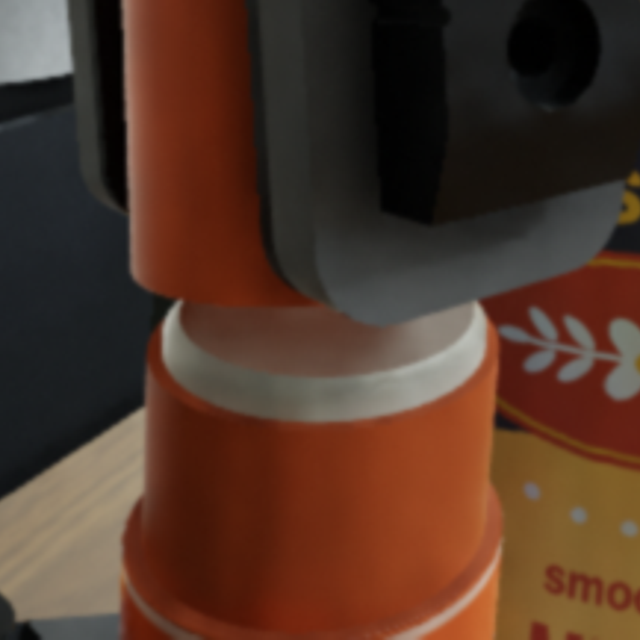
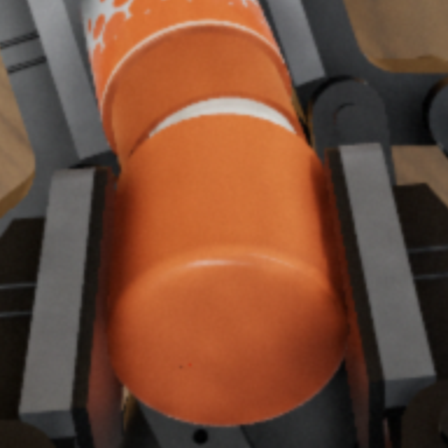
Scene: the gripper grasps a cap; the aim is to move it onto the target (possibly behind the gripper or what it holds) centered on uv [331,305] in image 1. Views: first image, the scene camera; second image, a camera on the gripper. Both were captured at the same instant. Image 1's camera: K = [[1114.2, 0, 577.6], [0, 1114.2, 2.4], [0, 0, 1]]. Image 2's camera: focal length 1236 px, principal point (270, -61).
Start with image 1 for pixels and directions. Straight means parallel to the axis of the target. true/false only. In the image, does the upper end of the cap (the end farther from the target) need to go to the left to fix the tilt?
false
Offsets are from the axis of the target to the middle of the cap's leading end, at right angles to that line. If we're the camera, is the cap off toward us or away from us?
away from us
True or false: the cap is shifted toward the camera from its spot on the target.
False
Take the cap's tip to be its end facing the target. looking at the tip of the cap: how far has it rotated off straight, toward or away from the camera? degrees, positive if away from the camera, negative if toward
-9.1°
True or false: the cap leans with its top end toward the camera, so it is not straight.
False
